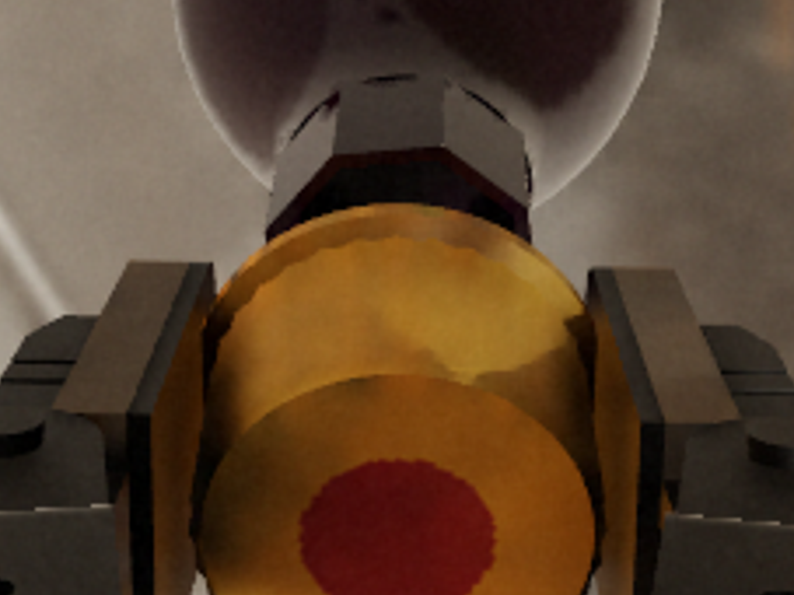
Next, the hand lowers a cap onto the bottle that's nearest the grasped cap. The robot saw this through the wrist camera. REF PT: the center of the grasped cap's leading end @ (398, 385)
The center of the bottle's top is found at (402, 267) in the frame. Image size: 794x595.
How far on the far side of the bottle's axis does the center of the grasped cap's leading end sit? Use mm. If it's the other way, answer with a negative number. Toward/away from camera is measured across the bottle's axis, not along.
-4
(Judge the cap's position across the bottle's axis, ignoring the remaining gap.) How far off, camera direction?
4 mm too close to the camera.
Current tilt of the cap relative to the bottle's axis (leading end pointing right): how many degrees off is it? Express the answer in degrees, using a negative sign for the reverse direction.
-1
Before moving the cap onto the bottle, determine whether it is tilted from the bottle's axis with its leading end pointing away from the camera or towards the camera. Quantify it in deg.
Towards, 1°
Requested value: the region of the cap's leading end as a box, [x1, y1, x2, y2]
[193, 204, 604, 551]
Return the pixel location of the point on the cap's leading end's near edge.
(408, 203)
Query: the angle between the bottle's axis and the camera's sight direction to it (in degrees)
29°
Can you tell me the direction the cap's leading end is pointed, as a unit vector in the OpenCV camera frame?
[0.01, -0.45, 0.89]
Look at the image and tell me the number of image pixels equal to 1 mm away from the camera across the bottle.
9.4
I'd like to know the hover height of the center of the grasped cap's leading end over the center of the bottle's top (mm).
26 mm
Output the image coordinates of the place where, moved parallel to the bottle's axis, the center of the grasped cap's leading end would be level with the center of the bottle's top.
(406, 232)
